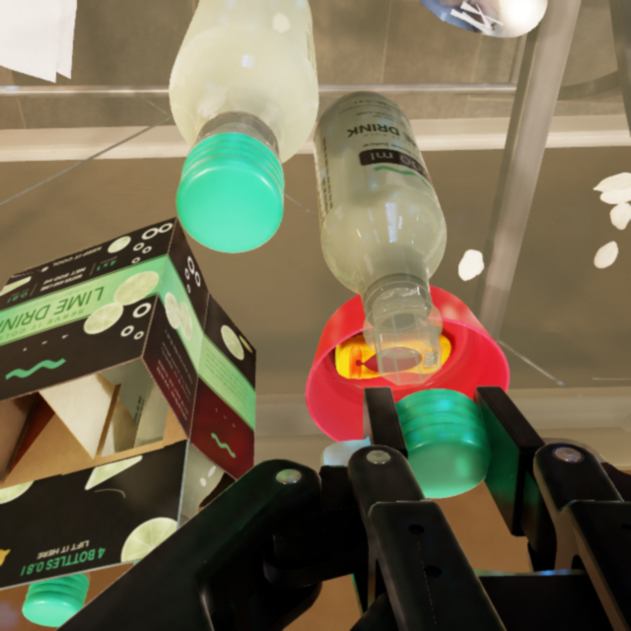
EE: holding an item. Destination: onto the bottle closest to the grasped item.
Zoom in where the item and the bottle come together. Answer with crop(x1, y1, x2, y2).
crop(300, 310, 510, 520)
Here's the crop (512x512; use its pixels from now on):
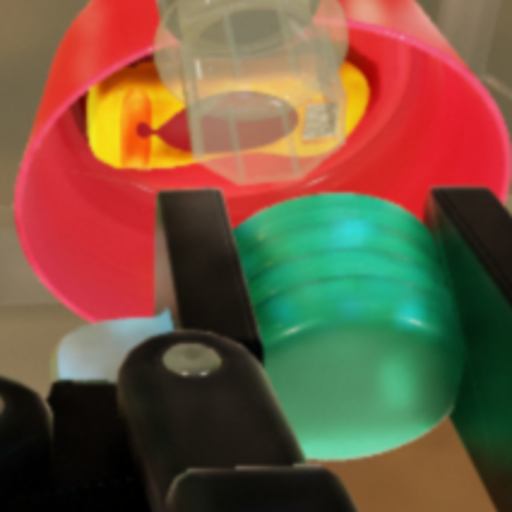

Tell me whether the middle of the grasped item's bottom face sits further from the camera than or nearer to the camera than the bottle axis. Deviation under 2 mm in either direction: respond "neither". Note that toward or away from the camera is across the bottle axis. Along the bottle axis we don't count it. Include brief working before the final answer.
Leading end at (319, 268), bottle at (268, 129)
Gap along the axis ≈ 24.0 mm
Pushed straight on, it lands at (285, 117)
Its miss has a component of 8.7 px nearer to the camera
Scale that way ≈ 5.66 px/mm
Offset = 8.7 / 5.66 = 1.5 mm
So: neither

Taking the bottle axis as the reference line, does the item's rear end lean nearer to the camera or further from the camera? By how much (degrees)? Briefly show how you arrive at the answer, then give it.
If it were straight, the item would be seen about 51° from end-on
It's seen about 50° from end-on
Its rear end leans 51 - 50 = 1° nearer to the camera, so its leading end points further from the camera
So: Nearer, 1°

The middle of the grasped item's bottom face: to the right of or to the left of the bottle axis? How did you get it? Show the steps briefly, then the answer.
Leading end at (319, 268), bottle at (268, 129)
Gap along the axis ≈ 24.0 mm
Pushed straight on, it lands at (285, 117)
Its miss has a component of 18.4 px to the right
Scale that way ≈ 8.16 px/mm
Offset = 18.4 / 8.16 = 2.3 mm
So: Right
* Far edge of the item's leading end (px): (334, 339)
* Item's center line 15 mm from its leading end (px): (344, 379)
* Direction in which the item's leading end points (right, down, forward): [-0.03, -0.64, 0.77]
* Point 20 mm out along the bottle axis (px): (295, 253)
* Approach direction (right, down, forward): [-0.03, -0.65, 0.76]
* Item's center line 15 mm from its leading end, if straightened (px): (345, 381)
